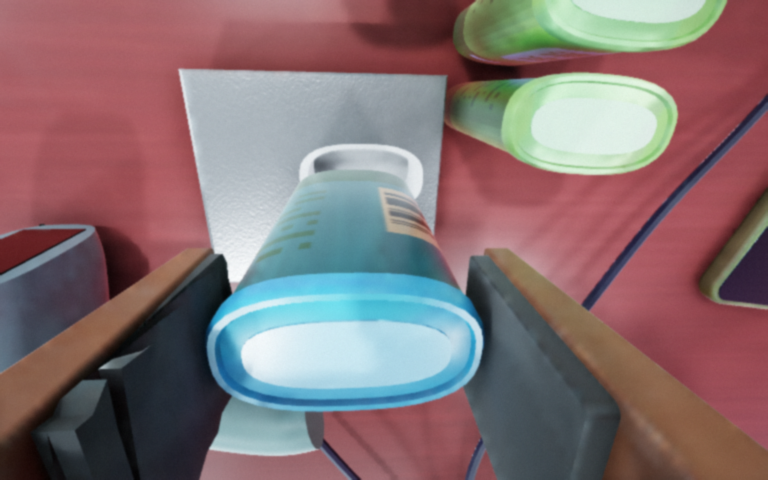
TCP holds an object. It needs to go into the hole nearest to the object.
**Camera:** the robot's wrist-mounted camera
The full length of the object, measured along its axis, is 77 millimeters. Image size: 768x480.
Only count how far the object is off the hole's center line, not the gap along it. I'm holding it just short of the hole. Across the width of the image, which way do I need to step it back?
To the right.
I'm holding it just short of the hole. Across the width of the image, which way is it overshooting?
To the left.
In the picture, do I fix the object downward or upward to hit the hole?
Fix it upward in the picture.
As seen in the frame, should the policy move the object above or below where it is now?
Above
